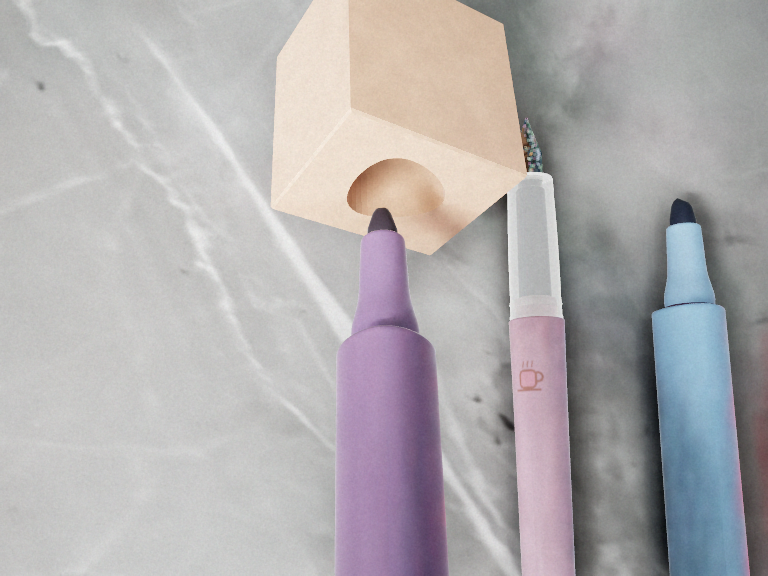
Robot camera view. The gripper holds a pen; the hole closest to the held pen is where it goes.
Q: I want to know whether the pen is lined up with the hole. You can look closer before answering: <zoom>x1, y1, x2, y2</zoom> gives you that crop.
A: <zoom>60, 0, 520, 460</zoom>
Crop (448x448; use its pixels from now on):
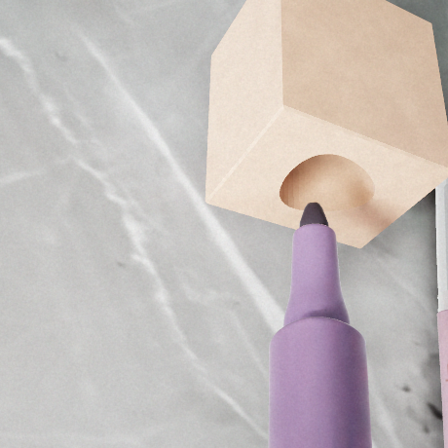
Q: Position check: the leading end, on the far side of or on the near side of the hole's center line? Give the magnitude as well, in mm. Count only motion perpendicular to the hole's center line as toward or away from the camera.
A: 3.8 mm to the near side
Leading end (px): (313, 200)
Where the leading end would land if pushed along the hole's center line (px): (312, 174)
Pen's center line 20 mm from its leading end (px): (316, 302)
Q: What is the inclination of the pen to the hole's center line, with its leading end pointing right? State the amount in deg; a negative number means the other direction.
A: +1
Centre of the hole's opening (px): (326, 186)
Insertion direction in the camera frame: [-0.04, -0.88, 0.48]
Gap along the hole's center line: 5.7 mm
